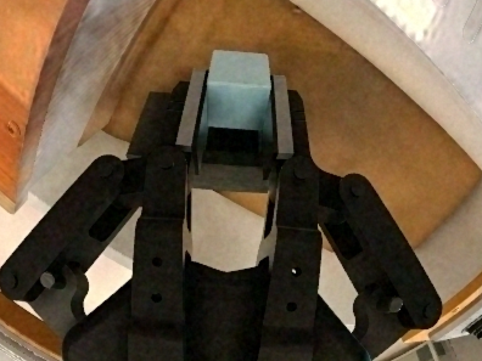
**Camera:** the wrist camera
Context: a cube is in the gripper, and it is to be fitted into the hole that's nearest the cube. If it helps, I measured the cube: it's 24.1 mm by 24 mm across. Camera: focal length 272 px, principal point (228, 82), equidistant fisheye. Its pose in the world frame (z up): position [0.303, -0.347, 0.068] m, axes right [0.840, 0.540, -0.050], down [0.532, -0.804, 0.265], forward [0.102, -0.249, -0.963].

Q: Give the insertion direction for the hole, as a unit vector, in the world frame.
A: [0.45, -0.77, -0.45]
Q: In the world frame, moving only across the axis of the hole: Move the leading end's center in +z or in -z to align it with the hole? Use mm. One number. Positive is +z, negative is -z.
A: +4
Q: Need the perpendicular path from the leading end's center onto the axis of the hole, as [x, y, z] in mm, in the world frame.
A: [0.4, -2.1, 4.1]
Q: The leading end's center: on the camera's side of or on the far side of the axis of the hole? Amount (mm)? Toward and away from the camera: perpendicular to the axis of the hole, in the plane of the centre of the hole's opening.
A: 5 mm to the far side
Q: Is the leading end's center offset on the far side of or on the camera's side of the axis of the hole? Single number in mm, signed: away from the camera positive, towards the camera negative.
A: +5
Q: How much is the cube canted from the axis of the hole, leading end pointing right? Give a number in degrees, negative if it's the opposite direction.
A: -2
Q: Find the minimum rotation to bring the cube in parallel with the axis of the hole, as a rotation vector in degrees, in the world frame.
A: [4, 1, 2]
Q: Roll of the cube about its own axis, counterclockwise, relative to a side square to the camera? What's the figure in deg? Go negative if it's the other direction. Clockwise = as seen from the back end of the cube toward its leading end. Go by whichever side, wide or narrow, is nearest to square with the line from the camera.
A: +2
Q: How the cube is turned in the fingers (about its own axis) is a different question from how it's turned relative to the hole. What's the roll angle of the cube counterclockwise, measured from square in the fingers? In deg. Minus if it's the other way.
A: 0
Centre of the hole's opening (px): (233, 128)
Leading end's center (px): (235, 110)
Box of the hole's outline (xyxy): [201, 105, 261, 153]
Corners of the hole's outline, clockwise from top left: (208, 105), (261, 108), (261, 153), (201, 149)
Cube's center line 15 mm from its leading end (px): (238, 84)
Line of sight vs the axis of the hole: 38°
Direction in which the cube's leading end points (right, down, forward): [-0.06, 0.79, 0.61]
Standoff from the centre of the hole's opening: 7 mm
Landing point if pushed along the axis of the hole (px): (235, 120)
